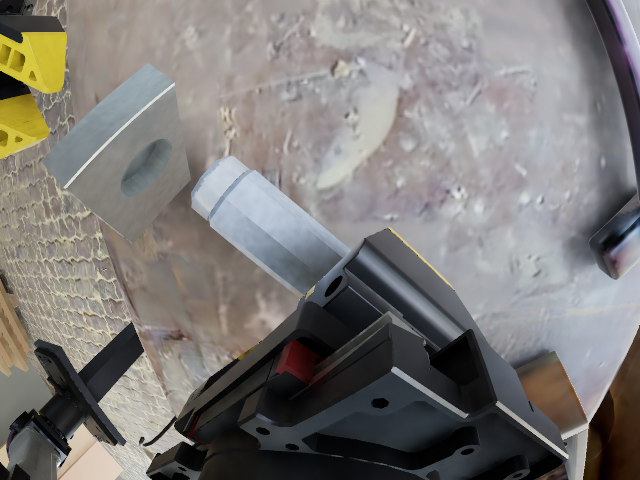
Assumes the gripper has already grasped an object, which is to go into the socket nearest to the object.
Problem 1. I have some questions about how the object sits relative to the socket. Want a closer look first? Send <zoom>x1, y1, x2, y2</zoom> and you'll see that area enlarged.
<zoom>60, 0, 380, 320</zoom>
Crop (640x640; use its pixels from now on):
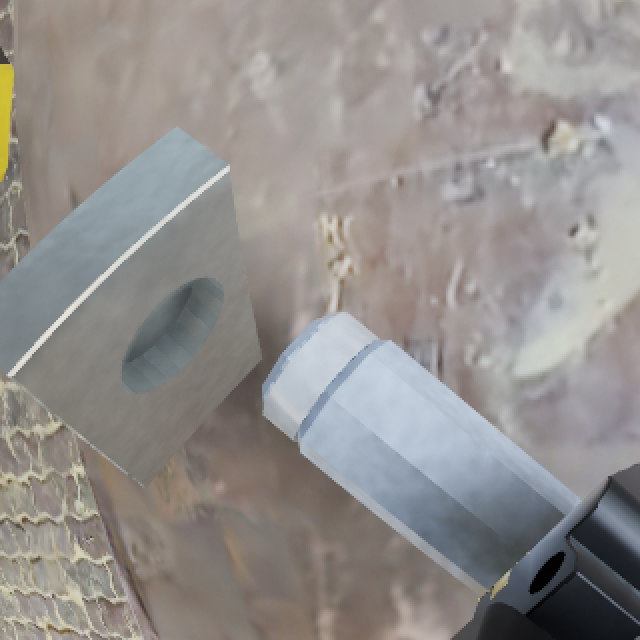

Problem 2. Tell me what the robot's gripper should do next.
Tilt the object's tail end 4° toward the viewer, pivoting on its leading end. Move the object 14.6 mm toward the bottom of the picture. Then guide it straight in.

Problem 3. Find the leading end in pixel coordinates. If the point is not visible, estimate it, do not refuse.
[296, 356]

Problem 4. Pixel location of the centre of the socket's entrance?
[174, 336]

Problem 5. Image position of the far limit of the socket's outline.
[196, 352]

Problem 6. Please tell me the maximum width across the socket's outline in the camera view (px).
143

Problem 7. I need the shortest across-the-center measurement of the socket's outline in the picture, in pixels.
61

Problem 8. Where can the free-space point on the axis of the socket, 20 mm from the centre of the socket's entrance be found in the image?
[233, 389]

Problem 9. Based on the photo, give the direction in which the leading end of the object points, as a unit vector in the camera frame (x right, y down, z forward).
[-0.76, -0.63, -0.17]

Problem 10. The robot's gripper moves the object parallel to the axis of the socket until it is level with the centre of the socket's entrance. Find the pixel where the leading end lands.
[213, 286]
